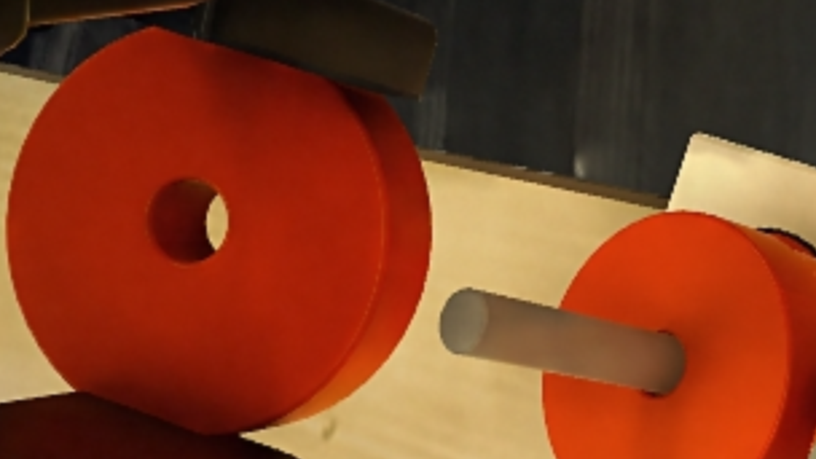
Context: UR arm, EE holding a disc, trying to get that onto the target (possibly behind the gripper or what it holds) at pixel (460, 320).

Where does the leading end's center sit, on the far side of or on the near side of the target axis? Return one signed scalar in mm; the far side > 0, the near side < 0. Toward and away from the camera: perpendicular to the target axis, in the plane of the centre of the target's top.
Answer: +8.7

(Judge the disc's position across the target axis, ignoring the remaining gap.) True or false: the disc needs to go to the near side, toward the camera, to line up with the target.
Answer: True

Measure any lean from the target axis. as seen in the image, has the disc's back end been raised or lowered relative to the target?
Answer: it's been lowered.

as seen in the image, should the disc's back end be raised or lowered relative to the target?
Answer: it should be raised.

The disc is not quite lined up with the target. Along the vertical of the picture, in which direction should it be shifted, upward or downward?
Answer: Downward

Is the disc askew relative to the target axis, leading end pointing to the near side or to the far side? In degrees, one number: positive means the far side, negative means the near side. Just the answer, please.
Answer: +26

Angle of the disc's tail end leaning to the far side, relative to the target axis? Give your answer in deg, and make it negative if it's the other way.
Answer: -26

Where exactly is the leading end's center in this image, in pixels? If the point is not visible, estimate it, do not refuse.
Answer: [248, 230]

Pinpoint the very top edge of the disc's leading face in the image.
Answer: [285, 36]

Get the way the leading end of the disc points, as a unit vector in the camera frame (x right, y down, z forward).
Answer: [0.19, 0.00, 0.98]

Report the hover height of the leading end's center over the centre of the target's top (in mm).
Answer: 20.4

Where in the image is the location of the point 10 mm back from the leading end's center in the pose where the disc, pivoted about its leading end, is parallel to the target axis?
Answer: [155, 209]

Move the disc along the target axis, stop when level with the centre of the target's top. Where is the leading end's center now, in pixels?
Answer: [412, 269]
